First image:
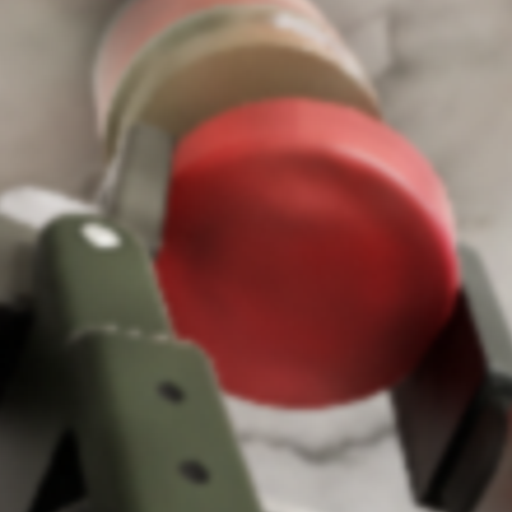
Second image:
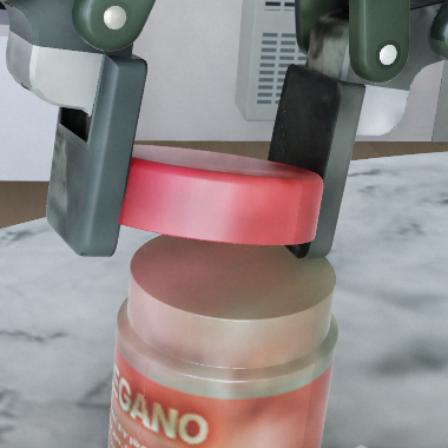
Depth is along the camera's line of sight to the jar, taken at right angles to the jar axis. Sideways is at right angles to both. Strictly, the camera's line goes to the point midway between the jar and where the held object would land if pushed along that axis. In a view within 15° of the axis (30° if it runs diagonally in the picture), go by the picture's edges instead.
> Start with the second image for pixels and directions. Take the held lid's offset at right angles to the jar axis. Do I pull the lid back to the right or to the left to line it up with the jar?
right
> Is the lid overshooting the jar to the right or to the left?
left
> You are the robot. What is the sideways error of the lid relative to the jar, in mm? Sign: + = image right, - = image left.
-7 mm
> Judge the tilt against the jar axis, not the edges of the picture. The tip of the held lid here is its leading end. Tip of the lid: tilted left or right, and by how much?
Left by 3.4°
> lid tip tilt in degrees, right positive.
-3.4
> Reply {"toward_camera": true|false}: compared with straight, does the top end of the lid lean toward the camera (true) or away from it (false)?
{"toward_camera": false}
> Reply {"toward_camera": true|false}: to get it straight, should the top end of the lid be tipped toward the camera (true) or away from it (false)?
{"toward_camera": true}
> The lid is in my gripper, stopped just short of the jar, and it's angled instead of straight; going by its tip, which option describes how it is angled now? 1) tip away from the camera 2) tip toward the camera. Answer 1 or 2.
2
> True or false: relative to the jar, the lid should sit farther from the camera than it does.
False
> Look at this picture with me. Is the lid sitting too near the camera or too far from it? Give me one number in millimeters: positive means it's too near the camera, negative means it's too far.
-1 mm
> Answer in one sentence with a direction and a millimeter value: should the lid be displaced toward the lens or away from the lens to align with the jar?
It should be displaced 1 mm toward the lens.
